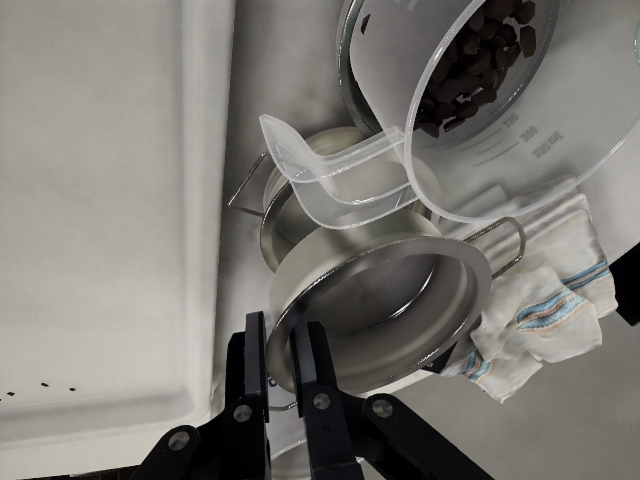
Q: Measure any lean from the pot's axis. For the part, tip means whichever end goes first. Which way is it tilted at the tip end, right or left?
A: left
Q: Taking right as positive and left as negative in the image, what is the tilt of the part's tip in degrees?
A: -5°
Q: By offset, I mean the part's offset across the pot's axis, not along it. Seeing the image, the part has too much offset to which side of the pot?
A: The left
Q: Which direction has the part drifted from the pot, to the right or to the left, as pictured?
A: It has drifted to the left.
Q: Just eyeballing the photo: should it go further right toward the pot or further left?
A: It should go further right.
